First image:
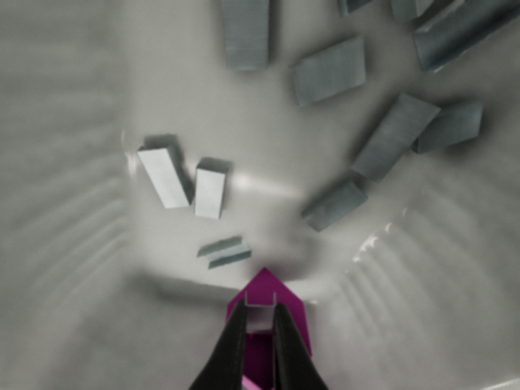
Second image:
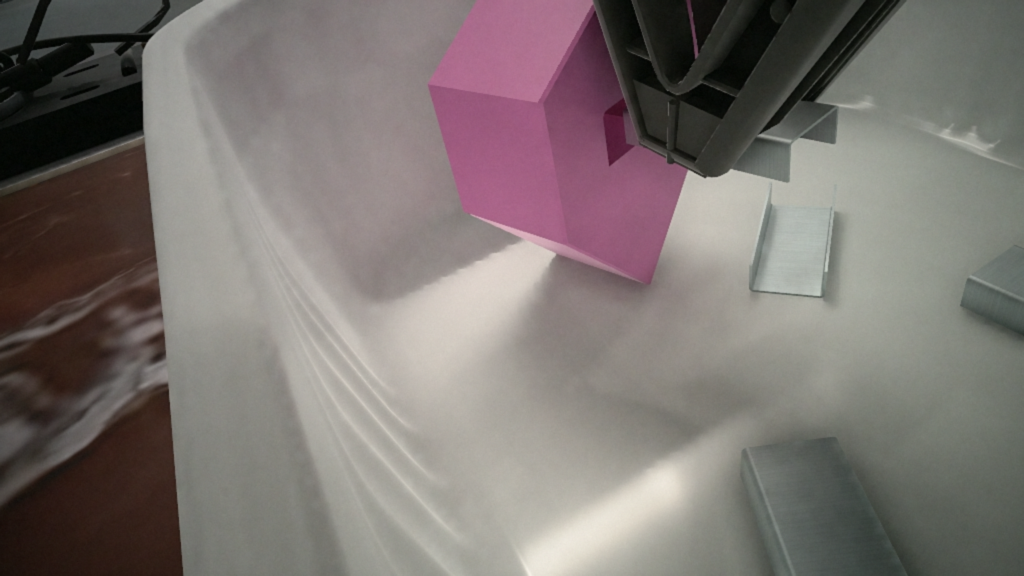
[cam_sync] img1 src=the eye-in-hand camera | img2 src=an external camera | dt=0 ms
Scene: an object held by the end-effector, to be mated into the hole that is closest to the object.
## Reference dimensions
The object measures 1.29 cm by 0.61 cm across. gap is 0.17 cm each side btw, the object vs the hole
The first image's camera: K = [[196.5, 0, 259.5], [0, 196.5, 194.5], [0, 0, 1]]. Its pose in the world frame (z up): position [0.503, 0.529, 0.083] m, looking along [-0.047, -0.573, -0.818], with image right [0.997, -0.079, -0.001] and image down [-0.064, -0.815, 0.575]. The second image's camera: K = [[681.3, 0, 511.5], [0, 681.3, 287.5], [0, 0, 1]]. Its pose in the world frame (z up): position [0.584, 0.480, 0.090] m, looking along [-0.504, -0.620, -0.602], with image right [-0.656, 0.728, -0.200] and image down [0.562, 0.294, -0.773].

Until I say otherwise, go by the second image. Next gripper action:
Swing the object's tail end 5° farther from the camera, pivoting on its leading end. Shift the object 1.7 mm down in the image and 2.6 mm closer to the camera. Then guide it straight in.
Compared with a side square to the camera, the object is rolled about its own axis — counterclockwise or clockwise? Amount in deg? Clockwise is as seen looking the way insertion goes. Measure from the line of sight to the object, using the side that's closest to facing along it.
Counterclockwise, 30°
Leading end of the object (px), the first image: (259, 326)
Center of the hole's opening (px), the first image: (265, 327)
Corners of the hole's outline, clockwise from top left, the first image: (249, 317), (280, 316), (282, 337), (249, 338)
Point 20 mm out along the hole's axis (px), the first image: (262, 308)
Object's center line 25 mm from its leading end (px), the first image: (260, 303)
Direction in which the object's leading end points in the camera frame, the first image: [-0.02, 0.81, 0.59]
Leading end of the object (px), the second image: (649, 110)
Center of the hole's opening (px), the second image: (634, 118)
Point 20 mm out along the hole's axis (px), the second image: (747, 137)
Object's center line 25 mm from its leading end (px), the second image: (788, 137)
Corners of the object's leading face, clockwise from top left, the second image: (622, 109), (672, 78), (674, 112), (626, 143)
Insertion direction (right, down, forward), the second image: [-0.73, -0.29, 0.62]
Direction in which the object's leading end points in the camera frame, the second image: [-0.66, -0.33, 0.68]
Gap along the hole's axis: 0.9 mm
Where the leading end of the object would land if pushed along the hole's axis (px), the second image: (644, 109)
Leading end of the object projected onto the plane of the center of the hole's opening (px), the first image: (259, 327)
